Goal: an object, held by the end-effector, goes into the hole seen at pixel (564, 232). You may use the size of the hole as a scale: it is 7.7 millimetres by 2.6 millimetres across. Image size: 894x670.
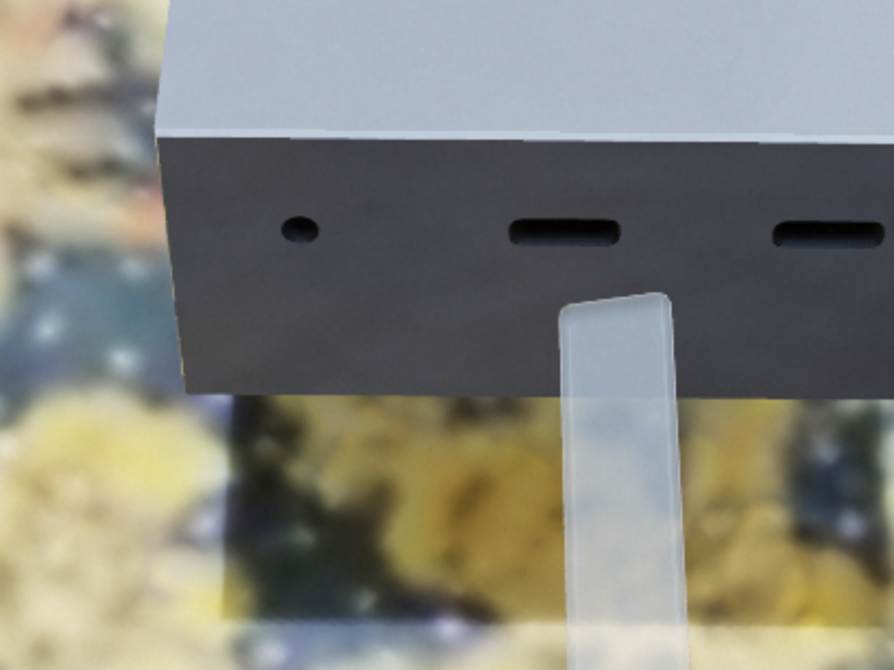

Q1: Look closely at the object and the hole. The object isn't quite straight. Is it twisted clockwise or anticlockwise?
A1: anticlockwise
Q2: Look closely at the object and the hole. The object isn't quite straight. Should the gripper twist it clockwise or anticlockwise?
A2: clockwise
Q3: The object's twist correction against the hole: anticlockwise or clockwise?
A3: The twist correction is clockwise.
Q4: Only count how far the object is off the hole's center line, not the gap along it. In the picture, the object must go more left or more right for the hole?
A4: More left
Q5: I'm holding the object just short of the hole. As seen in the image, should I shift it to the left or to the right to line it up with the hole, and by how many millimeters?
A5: To the left, 3.1 mm
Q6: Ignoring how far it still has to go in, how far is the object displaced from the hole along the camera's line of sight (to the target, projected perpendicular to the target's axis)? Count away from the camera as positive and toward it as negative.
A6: -8.1 mm
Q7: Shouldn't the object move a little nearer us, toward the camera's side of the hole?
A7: No
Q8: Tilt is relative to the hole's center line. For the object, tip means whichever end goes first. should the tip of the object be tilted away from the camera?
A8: yes
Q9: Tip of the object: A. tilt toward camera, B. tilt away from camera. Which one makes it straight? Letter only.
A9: B
